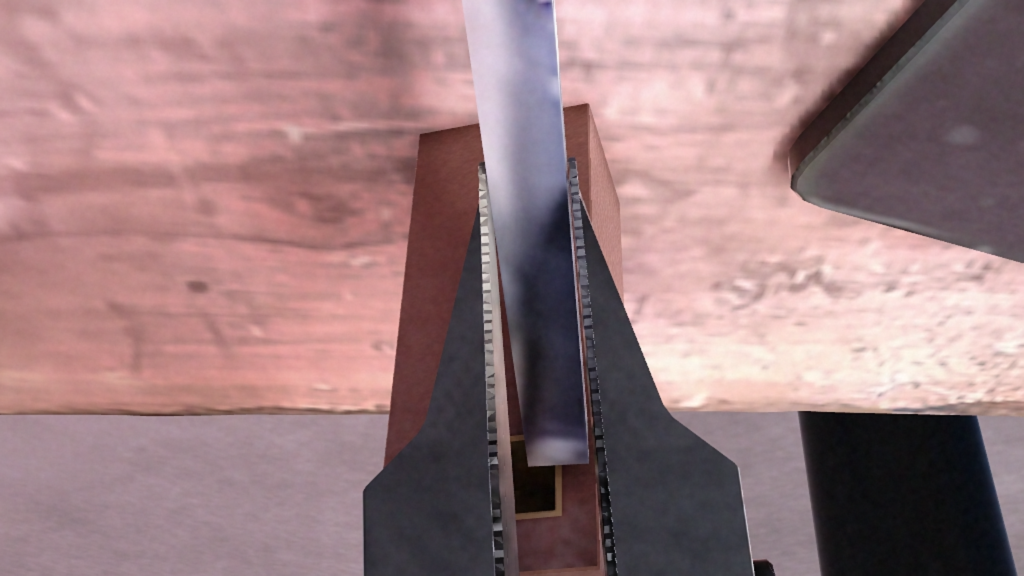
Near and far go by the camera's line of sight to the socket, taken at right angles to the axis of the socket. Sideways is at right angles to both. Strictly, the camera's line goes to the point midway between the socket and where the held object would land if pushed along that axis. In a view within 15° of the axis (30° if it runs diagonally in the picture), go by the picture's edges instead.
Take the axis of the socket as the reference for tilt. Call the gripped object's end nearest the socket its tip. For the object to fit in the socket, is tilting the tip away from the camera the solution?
Yes
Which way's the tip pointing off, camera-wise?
Toward the camera.
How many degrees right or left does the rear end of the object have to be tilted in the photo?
14° left.
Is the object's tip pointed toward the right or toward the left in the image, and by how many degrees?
Toward the left, 14°
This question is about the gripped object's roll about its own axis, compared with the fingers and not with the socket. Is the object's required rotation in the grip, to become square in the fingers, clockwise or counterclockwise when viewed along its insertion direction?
Counterclockwise
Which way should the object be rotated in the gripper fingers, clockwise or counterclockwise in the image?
Counterclockwise
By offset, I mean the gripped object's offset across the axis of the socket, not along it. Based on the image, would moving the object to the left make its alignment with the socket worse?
No
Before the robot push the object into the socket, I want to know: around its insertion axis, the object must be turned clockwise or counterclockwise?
Clockwise
